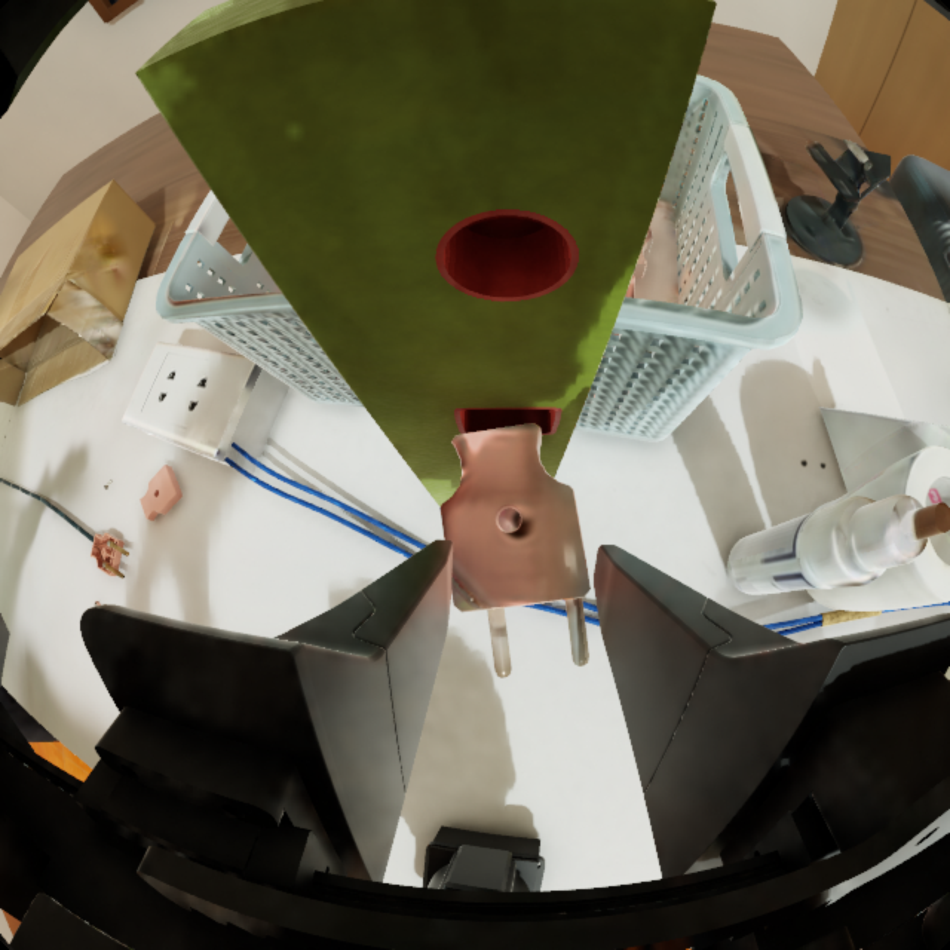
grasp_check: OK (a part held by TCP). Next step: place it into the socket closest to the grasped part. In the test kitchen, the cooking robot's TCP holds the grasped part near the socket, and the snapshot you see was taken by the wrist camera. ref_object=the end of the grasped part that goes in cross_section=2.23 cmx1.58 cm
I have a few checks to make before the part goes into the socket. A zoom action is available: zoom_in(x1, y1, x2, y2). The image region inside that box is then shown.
zoom_in(290, 300, 720, 730)
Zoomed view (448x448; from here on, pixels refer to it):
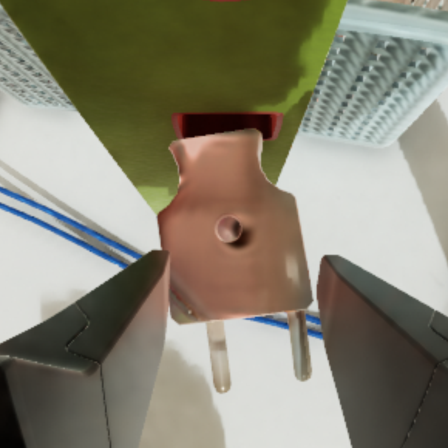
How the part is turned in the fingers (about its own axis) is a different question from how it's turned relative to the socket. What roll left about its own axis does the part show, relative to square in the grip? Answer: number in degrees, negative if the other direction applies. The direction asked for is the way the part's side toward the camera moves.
+8
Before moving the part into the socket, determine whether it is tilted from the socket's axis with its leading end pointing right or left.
Left
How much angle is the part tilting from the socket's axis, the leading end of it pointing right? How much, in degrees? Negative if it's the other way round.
-7
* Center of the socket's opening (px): [227, 127]
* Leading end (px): [216, 141]
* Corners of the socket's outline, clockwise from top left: [175, 114], [278, 113], [272, 139], [182, 139]
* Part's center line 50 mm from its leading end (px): [242, 350]
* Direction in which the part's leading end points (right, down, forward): [-0.11, -0.96, 0.26]
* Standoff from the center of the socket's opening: 4 mm
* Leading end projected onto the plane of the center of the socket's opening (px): [216, 127]
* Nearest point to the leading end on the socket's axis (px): [227, 141]
